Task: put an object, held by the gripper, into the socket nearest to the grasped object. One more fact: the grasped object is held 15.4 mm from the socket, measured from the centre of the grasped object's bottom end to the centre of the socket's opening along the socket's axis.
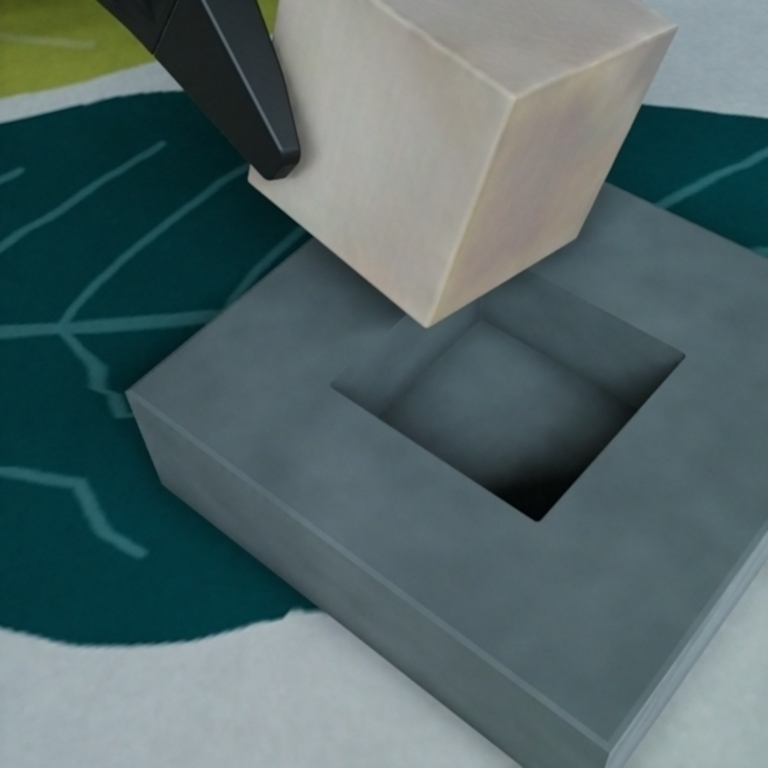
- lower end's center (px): (416, 211)
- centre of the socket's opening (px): (507, 370)
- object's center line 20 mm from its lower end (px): (442, 130)
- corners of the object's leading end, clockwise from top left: (246, 182), (406, 113), (576, 239), (428, 333)
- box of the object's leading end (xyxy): [246, 113, 576, 333]
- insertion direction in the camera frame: [0.05, 0.62, 0.79]
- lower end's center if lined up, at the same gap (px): (511, 318)
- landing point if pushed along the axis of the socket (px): (418, 264)

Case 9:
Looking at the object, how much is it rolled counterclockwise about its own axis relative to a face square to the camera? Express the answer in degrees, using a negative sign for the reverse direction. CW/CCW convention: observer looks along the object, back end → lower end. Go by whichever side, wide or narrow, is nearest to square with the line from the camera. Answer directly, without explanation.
-31

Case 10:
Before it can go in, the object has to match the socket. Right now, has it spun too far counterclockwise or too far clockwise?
clockwise

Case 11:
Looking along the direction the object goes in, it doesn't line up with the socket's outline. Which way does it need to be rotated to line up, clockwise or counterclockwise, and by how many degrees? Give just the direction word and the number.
counterclockwise 3

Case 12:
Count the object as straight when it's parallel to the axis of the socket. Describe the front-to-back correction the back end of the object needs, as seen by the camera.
Leaning toward the camera

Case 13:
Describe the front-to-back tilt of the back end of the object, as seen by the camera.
Leaning away from the camera

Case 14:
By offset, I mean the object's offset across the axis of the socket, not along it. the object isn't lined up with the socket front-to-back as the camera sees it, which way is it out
back, away from the camera

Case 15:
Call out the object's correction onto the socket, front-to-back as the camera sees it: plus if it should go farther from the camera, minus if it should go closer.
-29.1 mm

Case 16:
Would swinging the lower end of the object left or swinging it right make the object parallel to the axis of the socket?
right
